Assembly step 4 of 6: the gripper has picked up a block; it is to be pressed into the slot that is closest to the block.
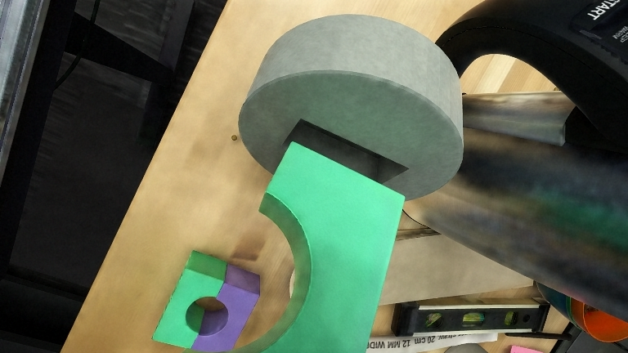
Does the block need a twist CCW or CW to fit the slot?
It needs an 8.0° twist CW.

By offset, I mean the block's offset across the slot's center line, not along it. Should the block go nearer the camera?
Yes

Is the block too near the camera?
No

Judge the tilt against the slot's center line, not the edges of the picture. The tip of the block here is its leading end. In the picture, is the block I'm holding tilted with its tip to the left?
No

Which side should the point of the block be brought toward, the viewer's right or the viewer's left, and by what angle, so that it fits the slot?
The viewer's left, 8.7°

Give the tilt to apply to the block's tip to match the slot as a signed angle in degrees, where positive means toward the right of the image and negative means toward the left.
-8.7°
